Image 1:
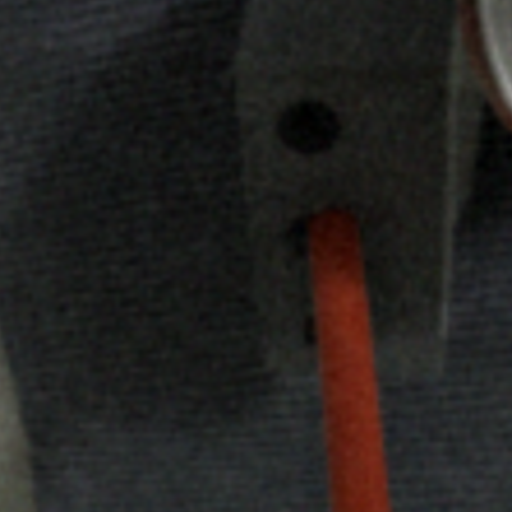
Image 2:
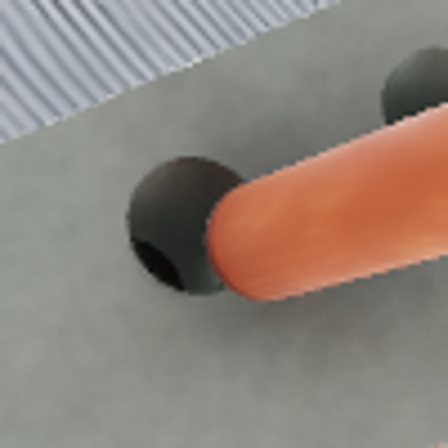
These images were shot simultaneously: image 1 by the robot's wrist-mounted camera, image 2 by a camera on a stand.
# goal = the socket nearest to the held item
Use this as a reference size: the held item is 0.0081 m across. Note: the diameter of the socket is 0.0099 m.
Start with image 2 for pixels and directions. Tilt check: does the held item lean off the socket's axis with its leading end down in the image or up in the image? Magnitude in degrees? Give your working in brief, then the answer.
Leading end at (257, 243)
20 mm back along its center line: (382, 201)
If it were straight, that would be at (357, 153)
The difference has a component of 44.2 px down in the image
At about 15.68 px/mm, that's 44.2 / 15.68 = 2.8 mm
Its rear end leans asin(2.8 / 20) = 8° that way, so its leading end points up in the image
Answer: 8 degrees up

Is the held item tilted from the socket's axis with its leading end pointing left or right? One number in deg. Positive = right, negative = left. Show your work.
Leading end at (257, 243)
20 mm back along its center line: (382, 201)
If it were straight, that would be at (357, 153)
The difference has a component of 26.0 px right
At about 15.54 px/mm, that's 26.0 / 15.54 = 1.7 mm
Its rear end leans asin(1.7 / 20) = 5° that way, so its leading end points left
Answer: -5

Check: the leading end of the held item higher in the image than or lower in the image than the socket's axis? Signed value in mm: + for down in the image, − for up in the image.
1.1
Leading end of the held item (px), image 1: (332, 225)
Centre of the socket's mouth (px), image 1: (315, 236)
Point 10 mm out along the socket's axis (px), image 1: (309, 279)
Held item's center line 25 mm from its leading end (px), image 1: (343, 334)
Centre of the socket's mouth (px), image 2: (196, 224)
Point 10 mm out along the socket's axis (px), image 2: (239, 181)
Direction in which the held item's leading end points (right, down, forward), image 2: [-0.38, 0.21, 0.90]
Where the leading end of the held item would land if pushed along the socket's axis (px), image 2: (254, 246)
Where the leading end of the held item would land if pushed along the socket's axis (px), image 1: (333, 221)

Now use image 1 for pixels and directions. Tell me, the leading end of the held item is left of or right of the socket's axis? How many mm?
2.5 mm right

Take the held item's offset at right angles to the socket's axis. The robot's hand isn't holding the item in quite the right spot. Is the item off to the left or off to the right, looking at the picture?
It's off to the right.

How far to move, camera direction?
3.5 mm away from the camera.

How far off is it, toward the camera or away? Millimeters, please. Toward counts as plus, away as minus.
+3.5 mm
